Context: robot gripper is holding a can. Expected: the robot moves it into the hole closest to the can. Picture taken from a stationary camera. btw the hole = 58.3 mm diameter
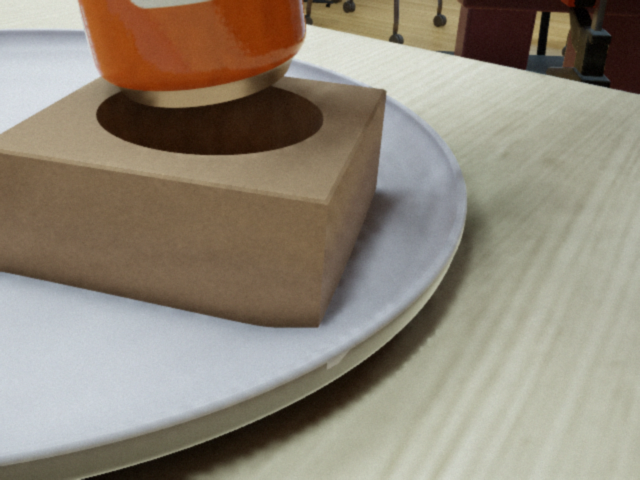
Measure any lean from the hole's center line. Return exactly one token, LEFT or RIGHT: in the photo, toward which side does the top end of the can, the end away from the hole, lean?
LEFT
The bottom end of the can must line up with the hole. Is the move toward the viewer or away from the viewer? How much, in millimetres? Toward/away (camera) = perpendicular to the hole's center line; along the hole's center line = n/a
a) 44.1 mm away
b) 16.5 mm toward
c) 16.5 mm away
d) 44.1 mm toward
b
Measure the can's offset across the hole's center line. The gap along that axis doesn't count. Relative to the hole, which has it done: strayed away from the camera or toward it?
away
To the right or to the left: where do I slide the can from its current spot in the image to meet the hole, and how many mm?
To the right, 1.4 mm
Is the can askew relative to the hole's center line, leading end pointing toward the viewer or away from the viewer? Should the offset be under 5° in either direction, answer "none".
none
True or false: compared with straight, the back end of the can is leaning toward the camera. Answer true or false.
true
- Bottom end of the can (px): (206, 75)
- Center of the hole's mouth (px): (212, 112)
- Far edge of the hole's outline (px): (211, 78)
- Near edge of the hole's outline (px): (212, 155)
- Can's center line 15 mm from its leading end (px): (196, 21)
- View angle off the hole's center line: 71°
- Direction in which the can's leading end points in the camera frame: [0.10, 0.84, 0.53]
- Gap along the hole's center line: 4.8 mm
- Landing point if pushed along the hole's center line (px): (206, 92)
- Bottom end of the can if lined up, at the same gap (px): (212, 94)
